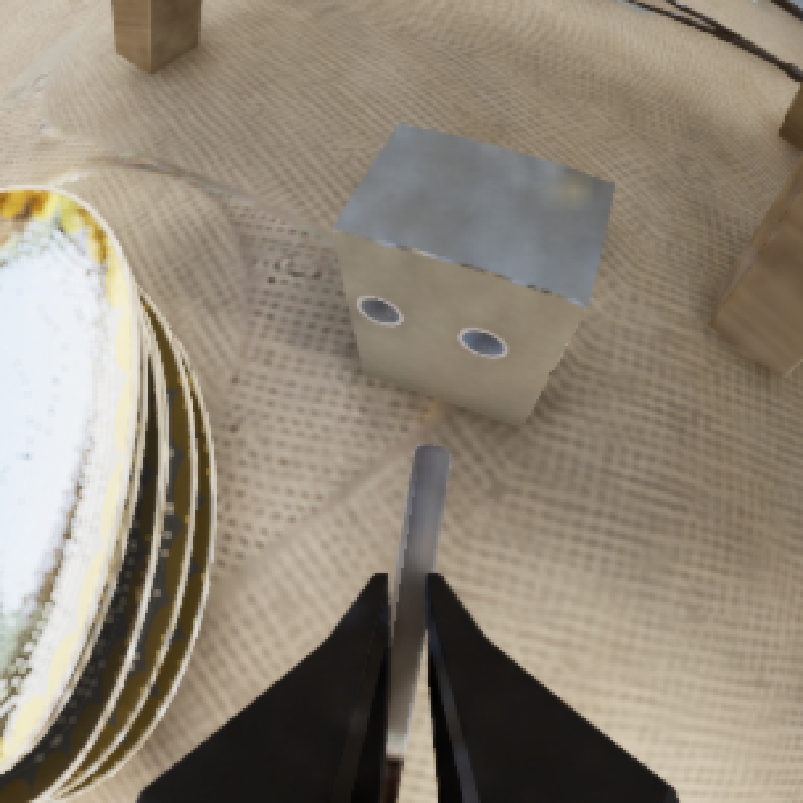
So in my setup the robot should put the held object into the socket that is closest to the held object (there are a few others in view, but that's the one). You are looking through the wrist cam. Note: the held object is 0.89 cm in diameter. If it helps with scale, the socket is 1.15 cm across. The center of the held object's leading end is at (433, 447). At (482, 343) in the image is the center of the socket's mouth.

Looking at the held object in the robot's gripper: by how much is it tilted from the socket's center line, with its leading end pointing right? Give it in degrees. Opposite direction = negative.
-11.7
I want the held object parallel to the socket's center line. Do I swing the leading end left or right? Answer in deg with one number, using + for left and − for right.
-11.7
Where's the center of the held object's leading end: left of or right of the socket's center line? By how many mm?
2.6 mm left
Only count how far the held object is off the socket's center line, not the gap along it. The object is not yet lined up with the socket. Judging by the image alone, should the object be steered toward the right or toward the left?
Toward the right
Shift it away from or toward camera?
Away
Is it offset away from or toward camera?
Toward
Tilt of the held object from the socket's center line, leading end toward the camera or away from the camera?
toward
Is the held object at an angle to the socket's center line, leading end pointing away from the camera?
no
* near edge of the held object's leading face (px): (435, 443)
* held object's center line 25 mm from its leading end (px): (417, 554)
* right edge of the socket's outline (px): (503, 351)
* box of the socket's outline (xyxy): [462, 330, 503, 355]
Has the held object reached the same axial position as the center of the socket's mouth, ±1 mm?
no
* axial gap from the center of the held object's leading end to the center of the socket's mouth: 34.2 mm
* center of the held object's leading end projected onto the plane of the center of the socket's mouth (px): (478, 326)
